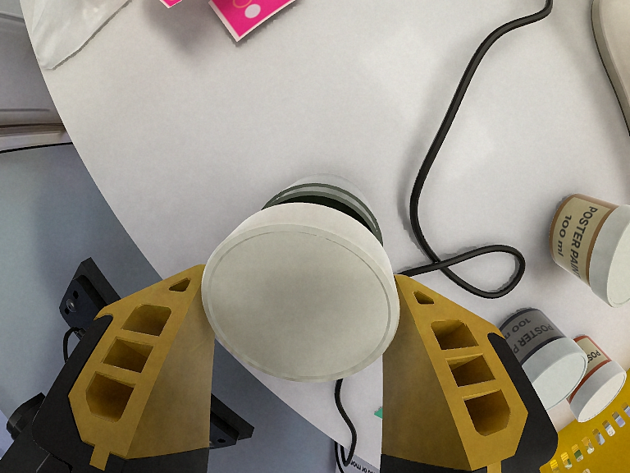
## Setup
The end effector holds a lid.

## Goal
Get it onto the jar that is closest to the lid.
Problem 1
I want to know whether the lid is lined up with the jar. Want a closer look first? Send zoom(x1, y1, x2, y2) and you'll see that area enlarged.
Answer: zoom(150, 130, 470, 450)
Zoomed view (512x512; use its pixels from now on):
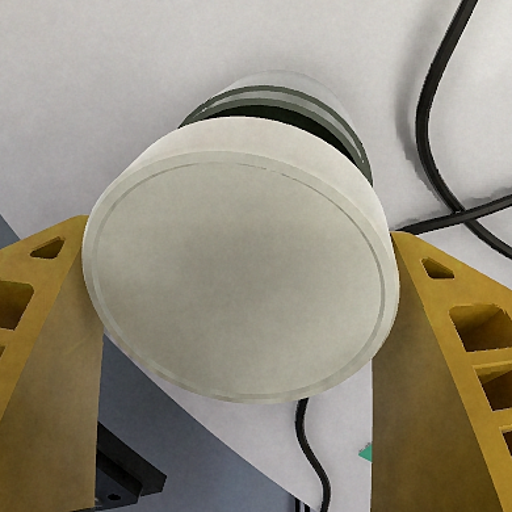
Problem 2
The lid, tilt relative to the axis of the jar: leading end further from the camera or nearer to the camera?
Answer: Nearer
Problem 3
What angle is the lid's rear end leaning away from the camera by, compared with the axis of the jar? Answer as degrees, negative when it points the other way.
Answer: +5.2
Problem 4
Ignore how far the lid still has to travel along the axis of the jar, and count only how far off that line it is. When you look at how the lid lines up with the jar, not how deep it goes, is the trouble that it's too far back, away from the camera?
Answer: Yes
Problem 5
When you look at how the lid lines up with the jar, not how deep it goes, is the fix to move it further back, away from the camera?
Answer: No
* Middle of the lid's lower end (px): (245, 254)
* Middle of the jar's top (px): (259, 211)
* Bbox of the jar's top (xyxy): [150, 98, 372, 305]
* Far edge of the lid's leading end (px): (217, 348)
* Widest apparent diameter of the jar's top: 223 px
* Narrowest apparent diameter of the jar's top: 205 px
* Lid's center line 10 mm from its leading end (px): (236, 285)
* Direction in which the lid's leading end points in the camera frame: [0.13, -0.38, 0.92]
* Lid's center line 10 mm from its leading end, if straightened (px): (237, 281)
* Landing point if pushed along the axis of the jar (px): (253, 227)
